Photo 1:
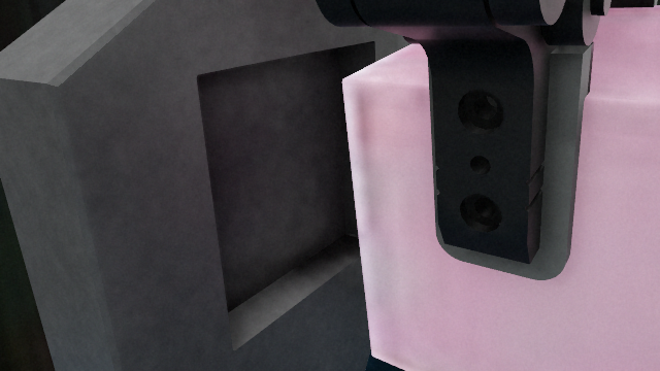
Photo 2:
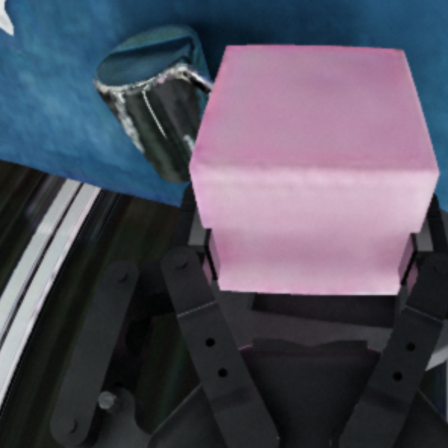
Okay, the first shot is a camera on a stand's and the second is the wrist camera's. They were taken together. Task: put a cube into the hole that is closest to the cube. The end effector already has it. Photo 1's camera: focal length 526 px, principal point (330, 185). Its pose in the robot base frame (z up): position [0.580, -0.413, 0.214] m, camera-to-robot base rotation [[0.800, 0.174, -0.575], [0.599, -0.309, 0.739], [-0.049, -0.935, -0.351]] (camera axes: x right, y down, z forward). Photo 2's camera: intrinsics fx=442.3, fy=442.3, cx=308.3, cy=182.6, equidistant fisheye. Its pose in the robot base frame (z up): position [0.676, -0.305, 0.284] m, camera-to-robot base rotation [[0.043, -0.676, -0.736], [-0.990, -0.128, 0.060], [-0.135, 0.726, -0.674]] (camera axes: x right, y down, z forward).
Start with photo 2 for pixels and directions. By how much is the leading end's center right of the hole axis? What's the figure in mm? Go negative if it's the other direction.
-11.0
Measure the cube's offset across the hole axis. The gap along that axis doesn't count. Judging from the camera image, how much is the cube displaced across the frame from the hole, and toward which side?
11.0 mm toward the left
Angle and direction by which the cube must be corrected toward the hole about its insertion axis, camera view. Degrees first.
7° clockwise
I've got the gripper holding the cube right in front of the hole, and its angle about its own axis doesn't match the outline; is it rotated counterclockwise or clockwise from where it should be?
It's rotated 7° counterclockwise from where it should be.
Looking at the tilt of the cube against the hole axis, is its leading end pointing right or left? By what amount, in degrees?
0°
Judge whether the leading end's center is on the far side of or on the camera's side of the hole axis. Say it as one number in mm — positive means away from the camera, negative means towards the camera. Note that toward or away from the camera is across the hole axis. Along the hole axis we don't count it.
-4.3
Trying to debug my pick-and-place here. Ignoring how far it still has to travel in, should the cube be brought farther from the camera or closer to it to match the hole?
Farther
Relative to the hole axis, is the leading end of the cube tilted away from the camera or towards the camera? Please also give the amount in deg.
0°
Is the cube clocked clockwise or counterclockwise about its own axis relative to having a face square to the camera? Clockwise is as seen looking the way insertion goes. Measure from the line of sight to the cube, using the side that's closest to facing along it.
counterclockwise
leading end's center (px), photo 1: (429, 170)
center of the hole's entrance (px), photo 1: (311, 180)
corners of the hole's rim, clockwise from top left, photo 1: (195, 75), (375, 39), (378, 242), (233, 352)
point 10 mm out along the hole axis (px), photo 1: (340, 186)
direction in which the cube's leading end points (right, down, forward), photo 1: [-0.81, -0.18, 0.56]
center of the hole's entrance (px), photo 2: (330, 258)
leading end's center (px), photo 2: (309, 225)
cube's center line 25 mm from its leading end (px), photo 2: (311, 186)
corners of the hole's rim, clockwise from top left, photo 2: (273, 197), (401, 213), (399, 329), (245, 309)
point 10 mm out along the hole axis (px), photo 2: (332, 246)
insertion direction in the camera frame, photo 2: [-0.03, 0.68, 0.73]
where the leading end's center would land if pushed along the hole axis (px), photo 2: (307, 263)
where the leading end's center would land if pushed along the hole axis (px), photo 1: (332, 154)
